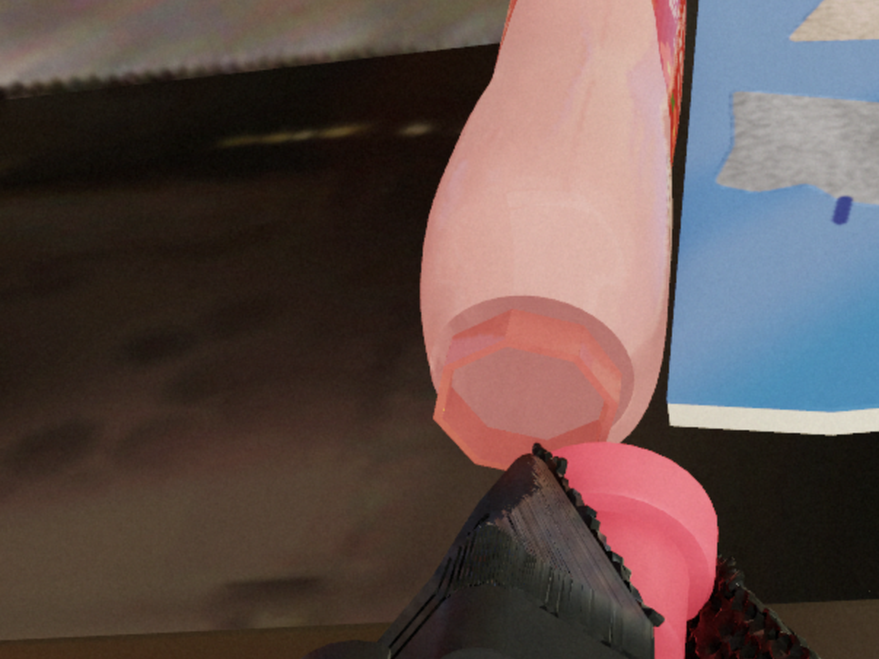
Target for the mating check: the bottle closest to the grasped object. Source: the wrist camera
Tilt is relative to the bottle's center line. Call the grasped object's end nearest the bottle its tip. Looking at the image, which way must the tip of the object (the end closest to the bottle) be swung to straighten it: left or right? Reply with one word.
left

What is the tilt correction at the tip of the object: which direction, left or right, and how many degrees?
Left, 2°

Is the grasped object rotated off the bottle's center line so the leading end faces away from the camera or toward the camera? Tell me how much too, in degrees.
Away, 5°

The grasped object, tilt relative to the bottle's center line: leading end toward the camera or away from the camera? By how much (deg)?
Away, 5°

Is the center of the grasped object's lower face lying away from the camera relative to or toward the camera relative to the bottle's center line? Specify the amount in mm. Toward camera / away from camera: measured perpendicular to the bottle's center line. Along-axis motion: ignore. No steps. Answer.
Away, 17.1 mm

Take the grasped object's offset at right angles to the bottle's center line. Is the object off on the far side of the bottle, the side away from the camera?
Yes

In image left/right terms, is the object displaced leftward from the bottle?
No

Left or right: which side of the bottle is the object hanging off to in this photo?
right
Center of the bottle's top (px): (524, 413)
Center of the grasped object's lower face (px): (609, 526)
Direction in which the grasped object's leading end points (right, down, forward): [0.06, -0.49, 0.87]
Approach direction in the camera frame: [0.05, -0.57, 0.82]
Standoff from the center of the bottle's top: 5.9 mm
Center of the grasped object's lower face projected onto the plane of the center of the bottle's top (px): (612, 500)
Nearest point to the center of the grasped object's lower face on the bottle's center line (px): (518, 439)
